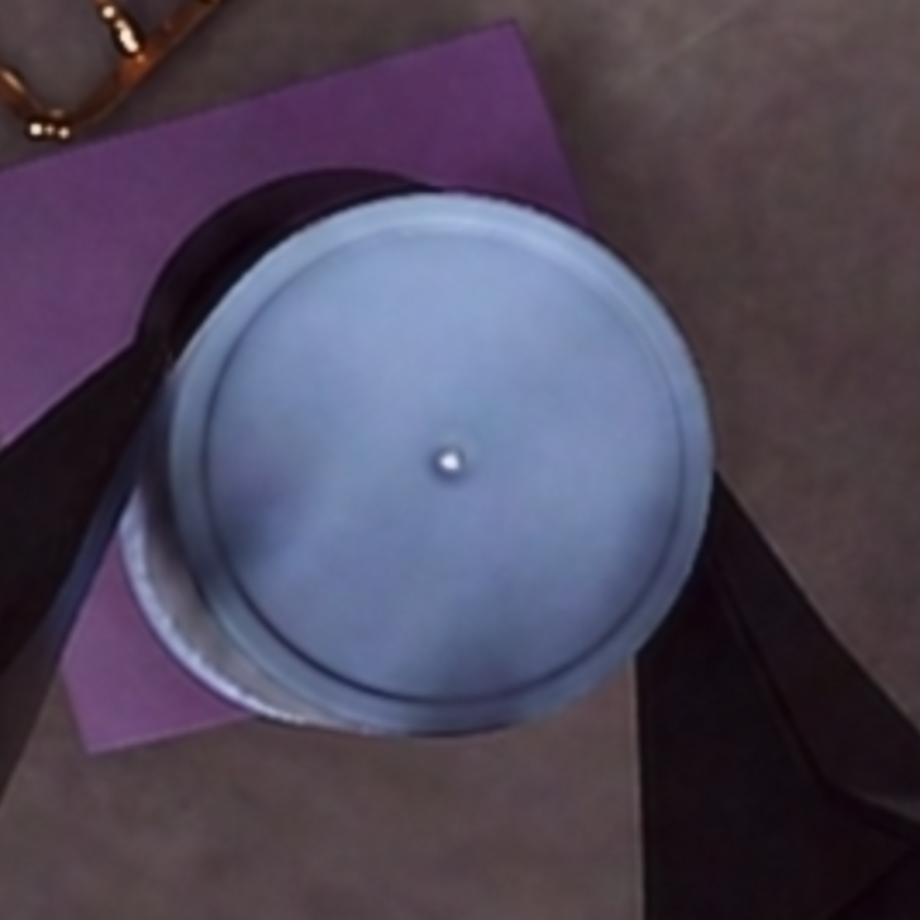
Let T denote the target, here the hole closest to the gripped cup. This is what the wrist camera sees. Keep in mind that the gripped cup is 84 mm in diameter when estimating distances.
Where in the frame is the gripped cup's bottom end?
[344, 508]
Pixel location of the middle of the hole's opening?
[345, 376]
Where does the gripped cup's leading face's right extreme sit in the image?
[560, 501]
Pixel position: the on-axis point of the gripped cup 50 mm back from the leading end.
[377, 493]
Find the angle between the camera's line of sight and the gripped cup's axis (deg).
6°
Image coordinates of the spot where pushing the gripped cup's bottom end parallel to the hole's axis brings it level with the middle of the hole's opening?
[343, 506]
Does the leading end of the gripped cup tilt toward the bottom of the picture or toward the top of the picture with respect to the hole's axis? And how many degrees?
down, 5°
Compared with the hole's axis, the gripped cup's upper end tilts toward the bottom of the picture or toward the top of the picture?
up
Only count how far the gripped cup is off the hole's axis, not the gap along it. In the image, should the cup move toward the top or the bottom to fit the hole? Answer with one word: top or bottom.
top
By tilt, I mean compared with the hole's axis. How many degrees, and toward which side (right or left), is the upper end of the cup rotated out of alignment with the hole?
5° to the right
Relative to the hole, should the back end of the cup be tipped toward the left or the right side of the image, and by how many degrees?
Toward the left side, 5 degrees
